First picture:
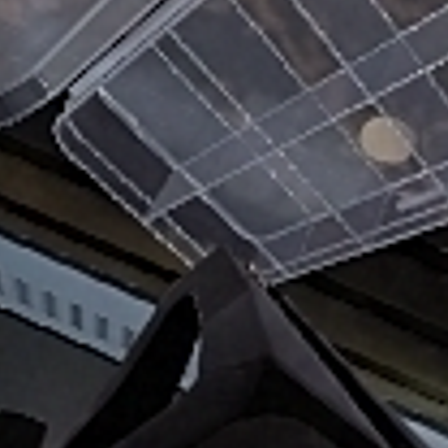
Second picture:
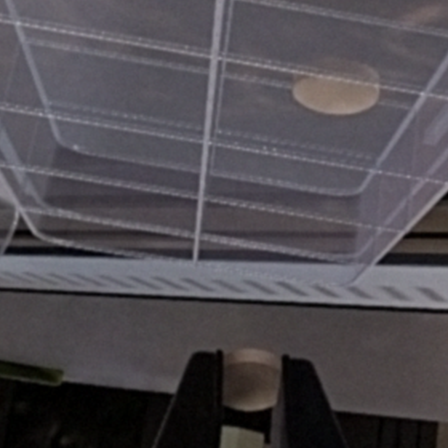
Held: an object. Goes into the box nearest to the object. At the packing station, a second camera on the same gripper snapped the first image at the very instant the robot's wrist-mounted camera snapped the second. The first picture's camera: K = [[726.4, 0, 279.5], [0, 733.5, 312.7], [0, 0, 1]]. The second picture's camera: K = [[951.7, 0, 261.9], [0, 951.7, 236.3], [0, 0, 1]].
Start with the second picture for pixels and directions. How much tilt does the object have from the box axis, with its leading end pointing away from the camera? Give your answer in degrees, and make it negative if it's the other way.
+33
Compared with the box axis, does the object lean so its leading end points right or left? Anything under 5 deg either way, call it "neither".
left
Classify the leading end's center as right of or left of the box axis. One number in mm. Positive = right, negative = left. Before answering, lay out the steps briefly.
Leading end at (249, 367), box at (294, 234)
Gap along the axis ≈ 22.1 mm
Pushed straight in, it lands at (269, 230)
Its miss has a component of 25.2 px left
Scale that way ≈ 6.25 px/mm
Offset = 25.2 / 6.25 = 4.0 mm
=> -4.0
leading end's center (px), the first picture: (234, 283)
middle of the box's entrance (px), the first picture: (284, 219)
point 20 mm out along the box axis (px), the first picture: (252, 287)
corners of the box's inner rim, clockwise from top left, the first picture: (205, 190), (277, 152), (366, 249), (291, 275)
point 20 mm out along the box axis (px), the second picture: (277, 357)
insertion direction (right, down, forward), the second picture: [0.14, -0.96, 0.24]
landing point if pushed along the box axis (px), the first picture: (271, 208)
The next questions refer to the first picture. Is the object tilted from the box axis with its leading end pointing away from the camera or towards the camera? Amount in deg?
away, 28 deg
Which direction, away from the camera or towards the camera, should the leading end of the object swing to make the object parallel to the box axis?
towards
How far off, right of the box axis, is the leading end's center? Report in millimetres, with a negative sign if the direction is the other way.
-3.7
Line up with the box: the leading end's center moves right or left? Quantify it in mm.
right, 3.7 mm
